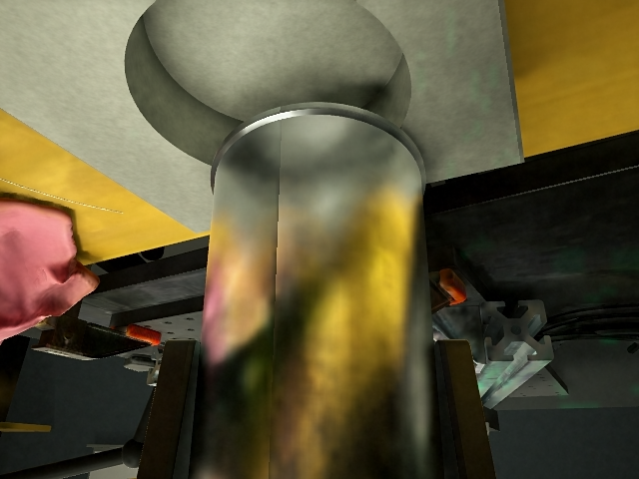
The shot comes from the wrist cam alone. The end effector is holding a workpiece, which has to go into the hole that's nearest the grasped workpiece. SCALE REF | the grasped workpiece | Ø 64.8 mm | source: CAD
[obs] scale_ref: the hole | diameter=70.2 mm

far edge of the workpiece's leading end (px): [311, 247]

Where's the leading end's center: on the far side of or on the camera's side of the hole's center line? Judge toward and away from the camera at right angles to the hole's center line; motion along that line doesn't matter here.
far side

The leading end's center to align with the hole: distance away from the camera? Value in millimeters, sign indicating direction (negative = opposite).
-28.9
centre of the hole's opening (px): [271, 103]

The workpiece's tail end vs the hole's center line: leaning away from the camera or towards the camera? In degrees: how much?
10 degrees towards

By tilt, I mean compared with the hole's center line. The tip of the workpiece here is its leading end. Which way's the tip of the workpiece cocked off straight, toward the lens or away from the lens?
Away
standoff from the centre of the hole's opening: 6.1 mm
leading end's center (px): [318, 188]
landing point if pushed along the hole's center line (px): [318, 171]
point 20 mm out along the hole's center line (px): [265, 169]

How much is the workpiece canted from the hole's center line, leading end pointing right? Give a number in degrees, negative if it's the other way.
0
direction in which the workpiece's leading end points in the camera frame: [0.01, -0.82, 0.58]
